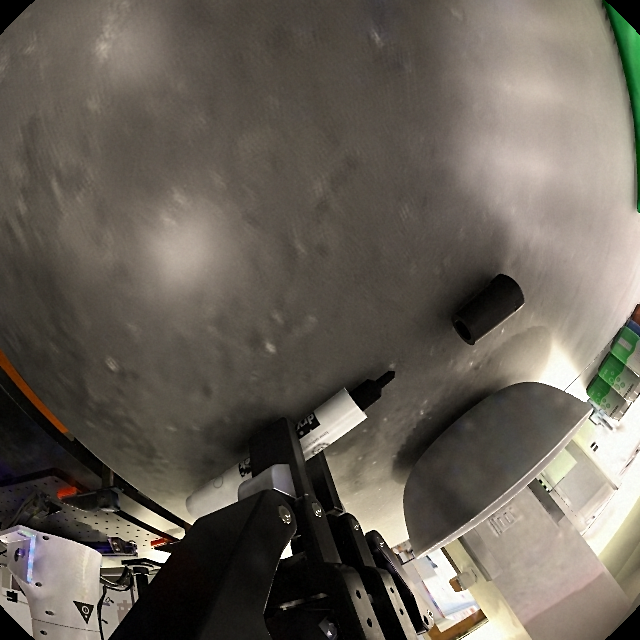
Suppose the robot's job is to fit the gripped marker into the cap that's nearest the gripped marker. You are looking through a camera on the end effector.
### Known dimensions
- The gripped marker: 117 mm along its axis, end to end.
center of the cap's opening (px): x=462, y=330
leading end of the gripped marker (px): x=395, y=371
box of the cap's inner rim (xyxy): [455, 319, 470, 340]
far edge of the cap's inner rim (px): x=459, y=332
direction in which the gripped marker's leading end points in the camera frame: [0.79, -0.61, 0.03]
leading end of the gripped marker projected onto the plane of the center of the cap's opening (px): x=457, y=325
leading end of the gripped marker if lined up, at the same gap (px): x=399, y=376
